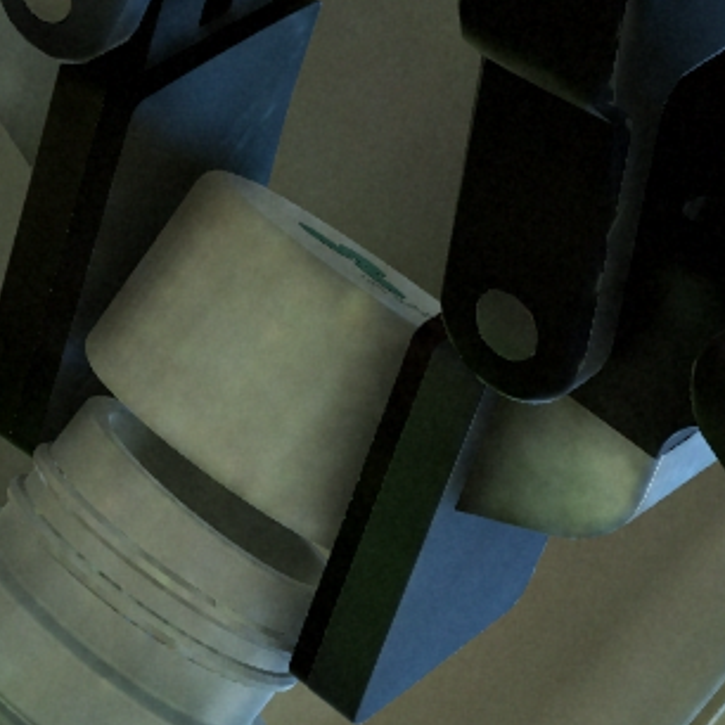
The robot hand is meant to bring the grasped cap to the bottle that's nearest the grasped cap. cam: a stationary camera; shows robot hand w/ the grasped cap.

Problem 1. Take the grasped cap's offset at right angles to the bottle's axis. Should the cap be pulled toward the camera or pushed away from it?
pushed

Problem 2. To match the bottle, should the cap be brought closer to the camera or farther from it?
Farther

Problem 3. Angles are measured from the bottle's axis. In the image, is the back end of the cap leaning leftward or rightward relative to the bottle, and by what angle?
Leftward, 3°

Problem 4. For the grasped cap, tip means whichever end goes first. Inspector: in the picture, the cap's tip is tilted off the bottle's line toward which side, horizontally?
Right
